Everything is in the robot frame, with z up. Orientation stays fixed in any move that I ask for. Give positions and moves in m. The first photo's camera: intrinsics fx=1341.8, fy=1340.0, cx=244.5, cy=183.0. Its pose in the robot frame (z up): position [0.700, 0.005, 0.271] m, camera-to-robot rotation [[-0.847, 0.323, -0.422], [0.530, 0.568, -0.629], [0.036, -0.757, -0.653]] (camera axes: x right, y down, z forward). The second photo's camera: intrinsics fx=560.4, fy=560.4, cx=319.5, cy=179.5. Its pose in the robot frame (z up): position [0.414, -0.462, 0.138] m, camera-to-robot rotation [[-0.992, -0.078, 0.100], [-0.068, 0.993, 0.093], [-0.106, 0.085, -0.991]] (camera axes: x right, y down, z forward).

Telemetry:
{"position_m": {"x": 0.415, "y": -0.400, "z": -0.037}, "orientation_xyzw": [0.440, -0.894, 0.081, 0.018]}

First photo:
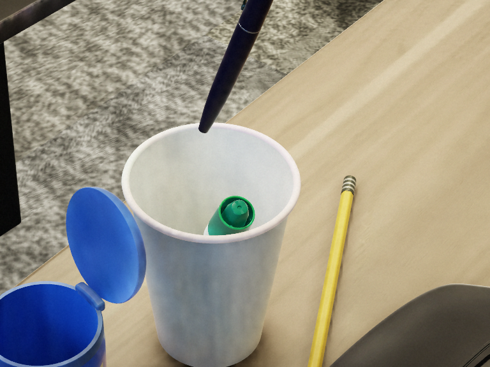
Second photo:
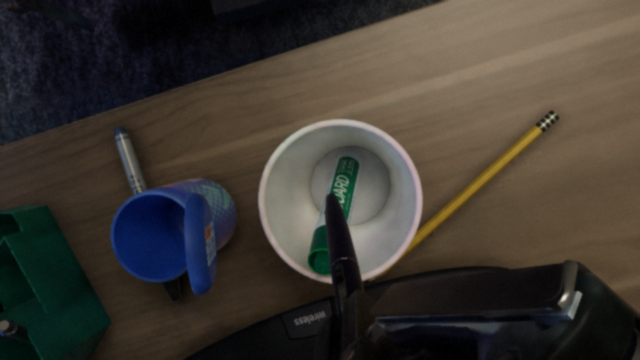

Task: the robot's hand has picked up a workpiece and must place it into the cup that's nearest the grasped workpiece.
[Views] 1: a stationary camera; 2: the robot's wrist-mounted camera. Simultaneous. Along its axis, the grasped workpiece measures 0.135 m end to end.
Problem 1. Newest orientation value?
[0.440, -0.894, 0.081, 0.018]
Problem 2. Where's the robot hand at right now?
{"x": 0.415, "y": -0.400, "z": -0.037}
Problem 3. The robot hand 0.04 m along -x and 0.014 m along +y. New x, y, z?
{"x": 0.375, "y": -0.386, "z": -0.037}
